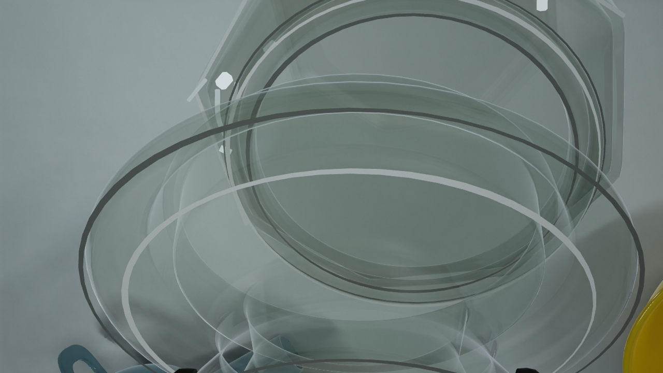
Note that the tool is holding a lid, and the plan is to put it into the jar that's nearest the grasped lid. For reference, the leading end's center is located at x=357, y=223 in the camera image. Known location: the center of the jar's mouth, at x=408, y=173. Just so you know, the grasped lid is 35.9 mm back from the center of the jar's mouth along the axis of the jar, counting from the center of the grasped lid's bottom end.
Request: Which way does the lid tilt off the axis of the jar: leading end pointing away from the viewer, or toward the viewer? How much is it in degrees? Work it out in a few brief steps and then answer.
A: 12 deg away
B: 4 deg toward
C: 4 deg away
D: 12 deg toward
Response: If it were straight, the lid would be seen about 38° from end-on
It's seen about 50° from end-on
Its tail end leans 50 - 38 = 12° away from the viewer, so its leading end points toward the viewer
Final answer: D

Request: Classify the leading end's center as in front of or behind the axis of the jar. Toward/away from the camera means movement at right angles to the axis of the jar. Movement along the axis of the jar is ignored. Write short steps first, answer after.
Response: Leading end at x=357, y=223, jar at x=408, y=173
Gap along the axis ≈ 35.9 mm
Pushed straight in, it lands at x=369, y=134
Its miss has a component of 36.1 px toward the viewer
Scale that way ≈ 3.43 px/mm
Offset = 36.1 / 3.43 = 10.5 mm
Final answer: In front

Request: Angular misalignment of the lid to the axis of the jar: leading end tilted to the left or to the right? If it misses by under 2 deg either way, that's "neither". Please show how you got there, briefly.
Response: Leading end at x=357, y=223
30 mm back along its center line: x=355, y=358
If it were straight, that would be at x=343, y=335
The difference has a component of 13.2 px to the right
At about 5.99 px/mm, that's 13.2 / 5.99 = 2.2 mm
Its tail end leans asin(2.2 / 30) = 4° that way, so its leading end points to the left
Final answer: Left

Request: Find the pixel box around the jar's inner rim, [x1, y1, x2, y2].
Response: [250, 17, 576, 290]

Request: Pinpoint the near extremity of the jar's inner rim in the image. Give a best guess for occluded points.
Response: x=424, y=15

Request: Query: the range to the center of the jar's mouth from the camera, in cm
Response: 16.9 cm

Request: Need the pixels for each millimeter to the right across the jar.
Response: 4.0

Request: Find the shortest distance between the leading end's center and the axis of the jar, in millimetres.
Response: 14.9
